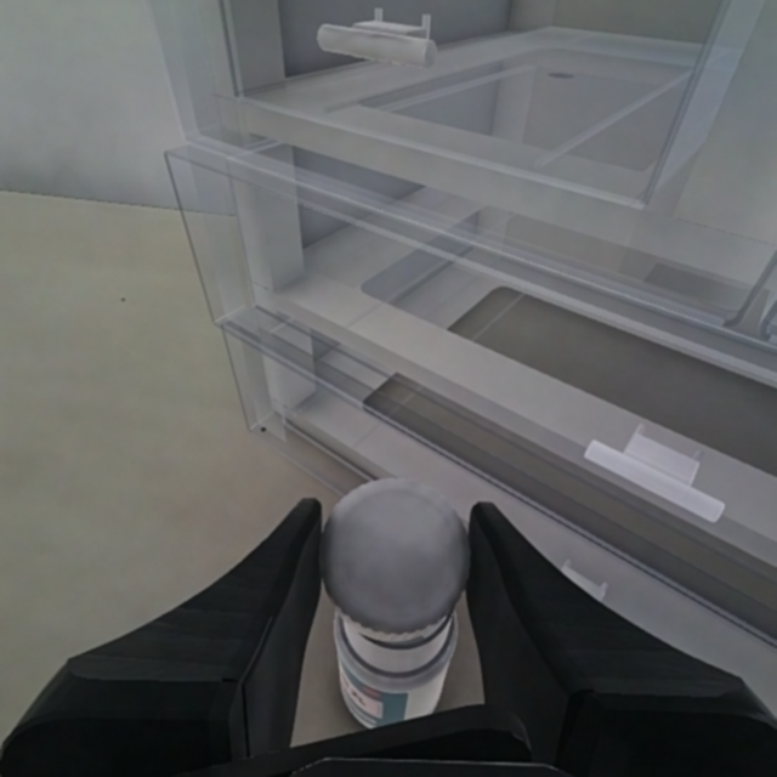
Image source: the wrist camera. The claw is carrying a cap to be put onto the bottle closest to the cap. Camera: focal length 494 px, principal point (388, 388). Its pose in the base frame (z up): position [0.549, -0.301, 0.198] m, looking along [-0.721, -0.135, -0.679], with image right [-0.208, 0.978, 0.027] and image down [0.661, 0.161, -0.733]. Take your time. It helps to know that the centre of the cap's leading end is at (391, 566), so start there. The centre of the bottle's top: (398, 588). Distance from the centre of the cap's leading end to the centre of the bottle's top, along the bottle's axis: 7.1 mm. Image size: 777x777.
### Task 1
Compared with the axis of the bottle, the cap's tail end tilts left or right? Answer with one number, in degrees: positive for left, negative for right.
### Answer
-2
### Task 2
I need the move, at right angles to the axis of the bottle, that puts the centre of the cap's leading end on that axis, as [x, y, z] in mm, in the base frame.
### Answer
[2.3, 2.6, 0.0]
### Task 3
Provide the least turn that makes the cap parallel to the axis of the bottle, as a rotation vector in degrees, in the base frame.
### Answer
[4, -15, 0]
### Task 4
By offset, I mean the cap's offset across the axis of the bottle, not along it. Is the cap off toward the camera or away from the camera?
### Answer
away from the camera
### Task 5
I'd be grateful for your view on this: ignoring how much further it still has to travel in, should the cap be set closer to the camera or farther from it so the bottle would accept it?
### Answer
closer
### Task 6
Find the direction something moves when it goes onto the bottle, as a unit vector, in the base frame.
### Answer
[0.00, 0.00, -1.00]
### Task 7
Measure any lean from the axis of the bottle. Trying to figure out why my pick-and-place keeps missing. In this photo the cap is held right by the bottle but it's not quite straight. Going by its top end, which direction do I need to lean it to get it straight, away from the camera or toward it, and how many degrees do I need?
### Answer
Away from the camera, 15°
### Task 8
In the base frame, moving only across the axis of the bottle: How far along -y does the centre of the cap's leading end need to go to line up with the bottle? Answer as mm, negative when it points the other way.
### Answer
-2.6
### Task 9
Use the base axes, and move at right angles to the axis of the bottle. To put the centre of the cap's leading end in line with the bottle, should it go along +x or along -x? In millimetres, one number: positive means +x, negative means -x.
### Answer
+2.3
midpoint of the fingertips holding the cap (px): (394, 531)
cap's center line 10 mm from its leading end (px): (393, 557)
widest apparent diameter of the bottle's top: 115 px
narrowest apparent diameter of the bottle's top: 111 px
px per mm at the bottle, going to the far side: 3.6
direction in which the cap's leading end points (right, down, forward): [-0.04, 0.53, 0.85]
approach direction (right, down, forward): [-0.03, 0.73, 0.68]
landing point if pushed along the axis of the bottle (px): (391, 578)
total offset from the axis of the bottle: 3.5 mm
